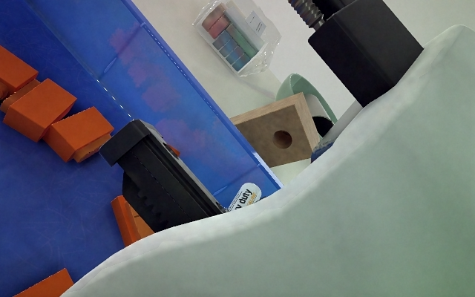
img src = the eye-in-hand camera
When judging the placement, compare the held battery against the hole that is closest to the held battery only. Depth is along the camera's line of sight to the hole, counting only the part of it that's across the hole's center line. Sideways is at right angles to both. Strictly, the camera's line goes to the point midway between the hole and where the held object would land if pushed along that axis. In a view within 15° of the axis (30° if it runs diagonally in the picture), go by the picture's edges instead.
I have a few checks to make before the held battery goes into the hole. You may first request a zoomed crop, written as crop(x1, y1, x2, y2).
crop(190, 100, 320, 230)
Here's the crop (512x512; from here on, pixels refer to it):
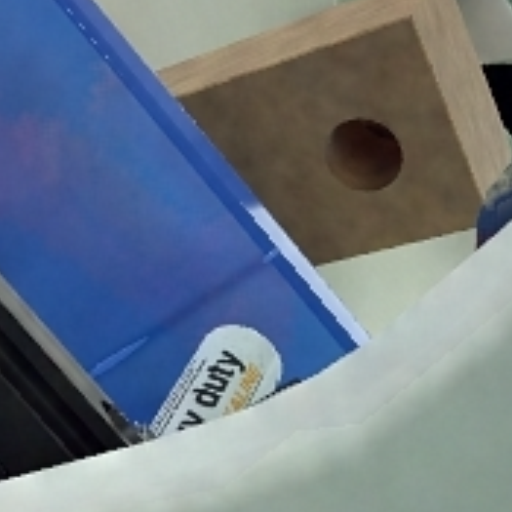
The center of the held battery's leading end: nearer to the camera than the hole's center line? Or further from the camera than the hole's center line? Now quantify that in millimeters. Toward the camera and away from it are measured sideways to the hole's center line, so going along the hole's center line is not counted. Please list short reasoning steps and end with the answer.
Leading end at (242,358), hole at (363,155)
Gap along the axis ≈ 70.2 mm
Pushed straight in, it lands at (344,184)
Its miss has a component of 34.3 px further from the camera
Scale that way ≈ 4.13 px/mm
Offset = 34.3 / 4.13 = 8.3 mm
So: Further, 8.3 mm
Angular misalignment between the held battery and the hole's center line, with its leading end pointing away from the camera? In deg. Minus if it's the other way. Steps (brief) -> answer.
If it were straight, the held battery would be seen about 39° from end-on
It's seen about 42° from end-on
Its tail end leans 42 - 39 = 3° further from the camera, so its leading end points nearer to the camera
So: -3
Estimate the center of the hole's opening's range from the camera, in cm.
24.1 cm
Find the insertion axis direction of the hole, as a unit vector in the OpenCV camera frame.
[0.36, -0.41, 0.84]
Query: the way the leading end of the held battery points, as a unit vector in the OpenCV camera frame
[0.37, -0.47, 0.80]
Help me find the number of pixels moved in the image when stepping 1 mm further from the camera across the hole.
4.2
